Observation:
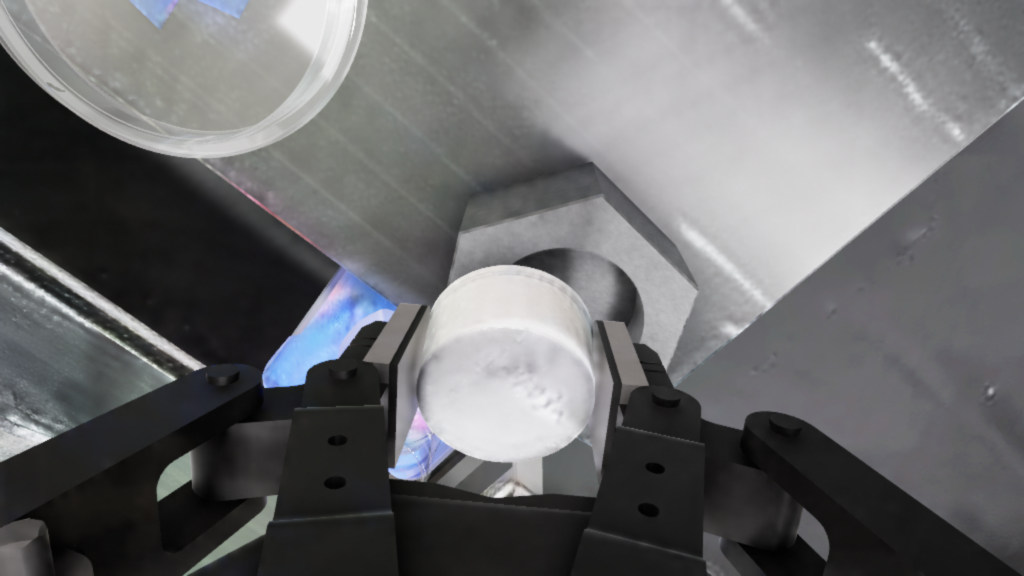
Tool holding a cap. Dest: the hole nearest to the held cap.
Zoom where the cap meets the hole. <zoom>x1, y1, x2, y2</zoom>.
<zoom>310, 50, 730, 470</zoom>
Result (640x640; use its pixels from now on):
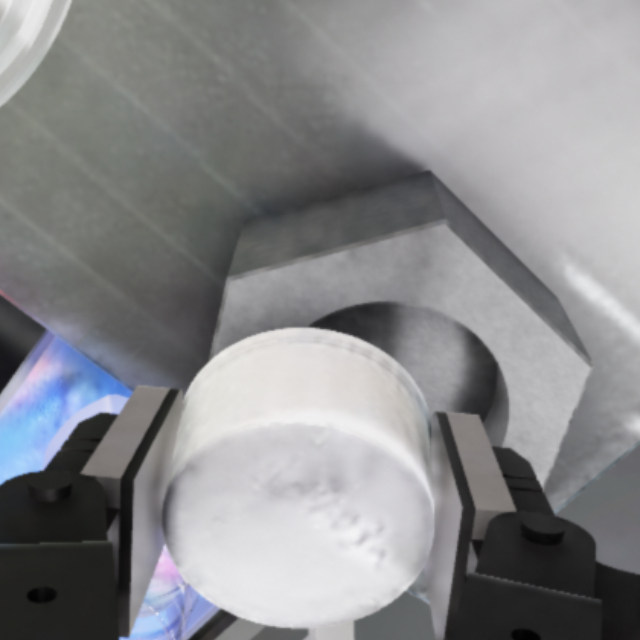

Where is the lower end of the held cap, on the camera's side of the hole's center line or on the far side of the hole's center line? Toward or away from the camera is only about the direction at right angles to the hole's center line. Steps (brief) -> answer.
Leading end at [304, 436], hole at [383, 417]
Gap along the axis ≈ 7.7 mm
Pushed straight in, it lands at [306, 413]
Its miss has a component of 3.9 px towards the camera
Scale that way ≈ 5.24 px/mm
Offset = 3.9 / 5.24 = 0.7 mm
Answer: camera's side

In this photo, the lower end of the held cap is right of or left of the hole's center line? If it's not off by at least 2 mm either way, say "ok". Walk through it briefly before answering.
Leading end at [304, 436], hole at [383, 417]
Gap along the axis ≈ 7.7 mm
Pushed straight in, it lands at [306, 413]
Its miss has a component of 77.6 px left
Scale that way ≈ 5.94 px/mm
Offset = 77.6 / 5.94 = 13.1 mm
Answer: left

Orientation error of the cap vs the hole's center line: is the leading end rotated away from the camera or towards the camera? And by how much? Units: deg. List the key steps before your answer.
If it were straight, the cap would be seen about 29° from end-on
It's seen about 36° from end-on
Its rear end leans 36 - 29 = 7° away from the camera, so its leading end points towards the camera
Answer: towards, 7°

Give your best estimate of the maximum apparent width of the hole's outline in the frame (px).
249 px

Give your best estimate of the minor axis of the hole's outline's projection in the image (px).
218 px

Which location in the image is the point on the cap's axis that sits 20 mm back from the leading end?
[298, 518]

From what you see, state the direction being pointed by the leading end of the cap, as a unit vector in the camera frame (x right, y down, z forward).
[0.04, -0.53, 0.85]

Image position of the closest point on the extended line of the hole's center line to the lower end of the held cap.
[385, 440]

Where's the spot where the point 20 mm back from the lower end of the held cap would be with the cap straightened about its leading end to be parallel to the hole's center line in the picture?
[299, 505]
